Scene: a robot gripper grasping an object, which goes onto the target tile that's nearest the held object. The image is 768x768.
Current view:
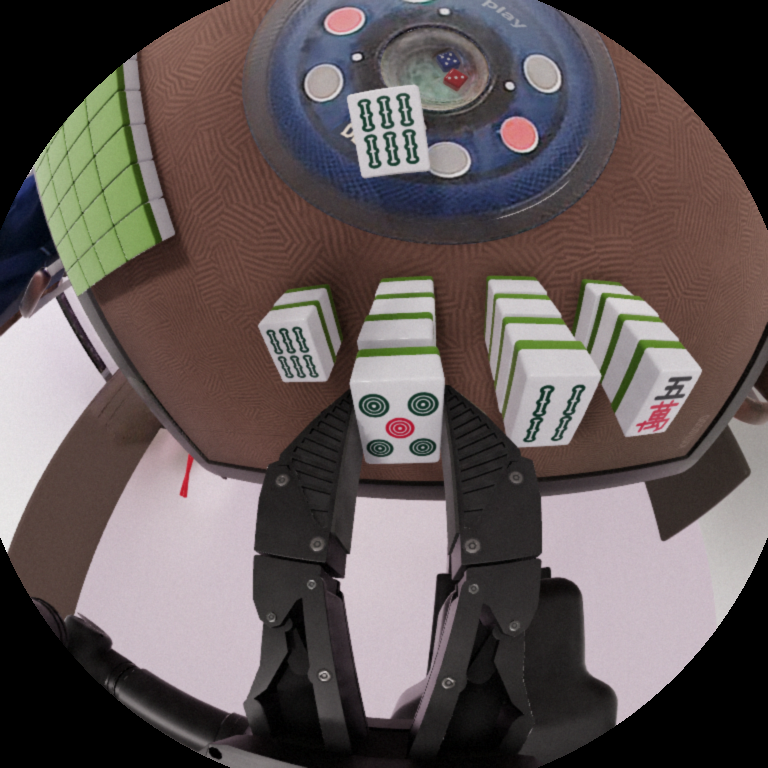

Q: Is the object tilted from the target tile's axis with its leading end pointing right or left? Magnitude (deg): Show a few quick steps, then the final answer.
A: Leading end at (400, 391)
20 mm back along its center line: (400, 420)
If it were straight, that would be at (396, 423)
The difference has a component of 3.2 px right
At about 2.32 px/mm, that's 3.2 / 2.32 = 1.4 mm
Its rear end leans asin(1.4 / 20) = 4° that way, so its leading end points left
Final answer: Left, 4°
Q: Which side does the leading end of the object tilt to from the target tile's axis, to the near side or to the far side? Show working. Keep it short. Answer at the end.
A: If it were straight, the object would be seen about 45° from end-on
It's seen about 38° from end-on
Its rear end leans 45 - 38 = 7° to the near side, so its leading end points to the far side
Final answer: Far side
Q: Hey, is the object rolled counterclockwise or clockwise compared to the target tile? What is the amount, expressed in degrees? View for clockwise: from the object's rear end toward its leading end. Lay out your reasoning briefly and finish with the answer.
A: Across its leading end, its midline runs from (364, 392) to (437, 390)
Matched to the target tile, that would run from (364, 393) to (437, 389)
So it's rolled about 2° clockwise
Final answer: Clockwise, 2°
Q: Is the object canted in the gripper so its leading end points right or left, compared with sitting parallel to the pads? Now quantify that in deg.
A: 0°
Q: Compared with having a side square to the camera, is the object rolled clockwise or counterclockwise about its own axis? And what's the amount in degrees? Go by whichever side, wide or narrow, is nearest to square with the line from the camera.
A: Counterclockwise, 4°
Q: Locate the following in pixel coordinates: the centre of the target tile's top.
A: (398, 379)
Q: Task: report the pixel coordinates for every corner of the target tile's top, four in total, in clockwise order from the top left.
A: (355, 339), (433, 337), (434, 412), (372, 411)
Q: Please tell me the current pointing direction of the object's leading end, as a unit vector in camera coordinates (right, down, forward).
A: [0.06, -0.59, 0.81]
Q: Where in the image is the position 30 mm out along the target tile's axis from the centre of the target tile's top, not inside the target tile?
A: (392, 425)
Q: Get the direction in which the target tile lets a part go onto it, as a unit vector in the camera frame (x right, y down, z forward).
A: [0.14, -0.68, 0.72]
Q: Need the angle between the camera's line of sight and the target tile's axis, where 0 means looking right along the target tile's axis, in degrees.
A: 42°
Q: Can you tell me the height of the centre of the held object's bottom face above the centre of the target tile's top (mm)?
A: 9.0 mm
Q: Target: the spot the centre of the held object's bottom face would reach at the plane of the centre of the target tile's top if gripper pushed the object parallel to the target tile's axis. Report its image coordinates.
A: (402, 379)
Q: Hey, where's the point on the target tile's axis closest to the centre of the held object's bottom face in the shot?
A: (397, 391)
